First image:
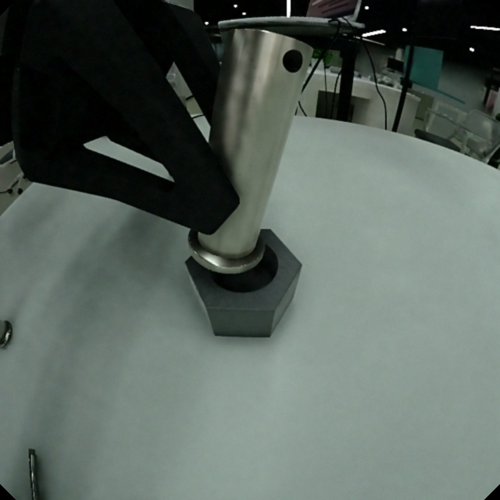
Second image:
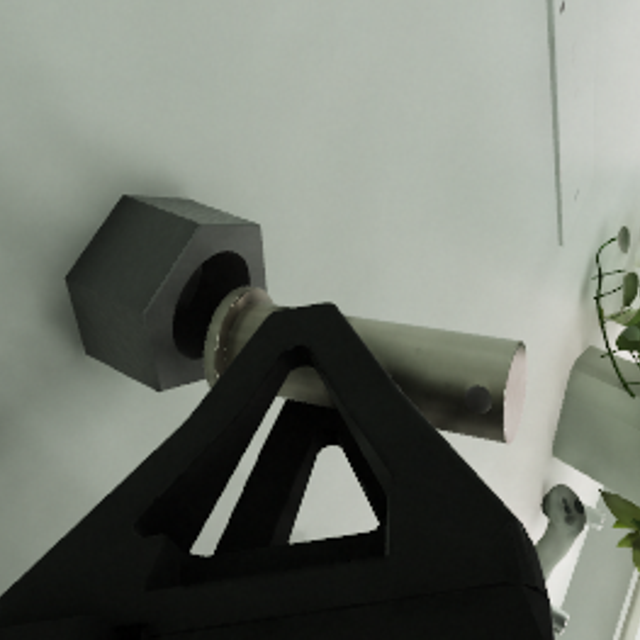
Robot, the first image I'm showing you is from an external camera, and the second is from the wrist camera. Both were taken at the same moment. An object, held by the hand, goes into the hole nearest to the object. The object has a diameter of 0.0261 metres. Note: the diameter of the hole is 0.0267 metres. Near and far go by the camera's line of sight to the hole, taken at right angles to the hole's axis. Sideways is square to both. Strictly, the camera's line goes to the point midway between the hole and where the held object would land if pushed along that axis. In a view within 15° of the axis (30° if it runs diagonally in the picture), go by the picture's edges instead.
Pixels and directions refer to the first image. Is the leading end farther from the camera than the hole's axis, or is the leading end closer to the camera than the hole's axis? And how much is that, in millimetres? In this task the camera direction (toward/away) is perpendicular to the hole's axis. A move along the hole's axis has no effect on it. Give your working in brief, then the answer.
The first image: leading end at (225, 245), hole at (242, 262)
The second image: leading end at (237, 343), hole at (213, 305)
Let g be the gap along the axis, d the offset away from the first image's camera, and s the offset to the right in the first image
s ≈ -5.6 mm
In the first image it looks 6.1 mm out along the axis: 0.65 g + 0.76 d + 0.04 s = 6.1
In the second image it looks 8.5 mm out along the axis: 0.82 g - 0.56 d + 0.04 s = 8.5
Solving: g = 10.3 mm, d = -0.5 mm
Answer: Closer, 0.5 mm
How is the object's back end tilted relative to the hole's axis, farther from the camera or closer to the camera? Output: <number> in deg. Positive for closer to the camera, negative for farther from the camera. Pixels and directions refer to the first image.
-2
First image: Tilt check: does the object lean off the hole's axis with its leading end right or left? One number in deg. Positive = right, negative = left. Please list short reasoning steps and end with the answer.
Leading end at (225, 245)
50 mm back along its center line: (258, 91)
If it were straight, that would be at (213, 89)
The difference has a component of 45.3 px right
At about 4.36 px/mm, that's 45.3 / 4.36 = 10.4 mm
Its back end leans asin(10.4 / 50) = 12° that way, so its leading end points left
Answer: -12
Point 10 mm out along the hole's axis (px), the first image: (242, 244)
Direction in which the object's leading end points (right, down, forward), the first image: [-0.20, 0.71, 0.67]
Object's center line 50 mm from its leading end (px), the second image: (447, 379)
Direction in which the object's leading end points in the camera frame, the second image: [-0.91, -0.07, 0.41]
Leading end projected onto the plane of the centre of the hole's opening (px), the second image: (203, 327)
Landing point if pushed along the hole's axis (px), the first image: (227, 264)
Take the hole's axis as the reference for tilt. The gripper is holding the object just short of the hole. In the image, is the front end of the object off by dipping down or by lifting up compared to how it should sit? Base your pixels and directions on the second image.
down
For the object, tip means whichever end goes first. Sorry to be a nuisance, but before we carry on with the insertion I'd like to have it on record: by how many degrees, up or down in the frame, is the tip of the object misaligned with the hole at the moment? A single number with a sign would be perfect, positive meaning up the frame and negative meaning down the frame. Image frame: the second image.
-12°
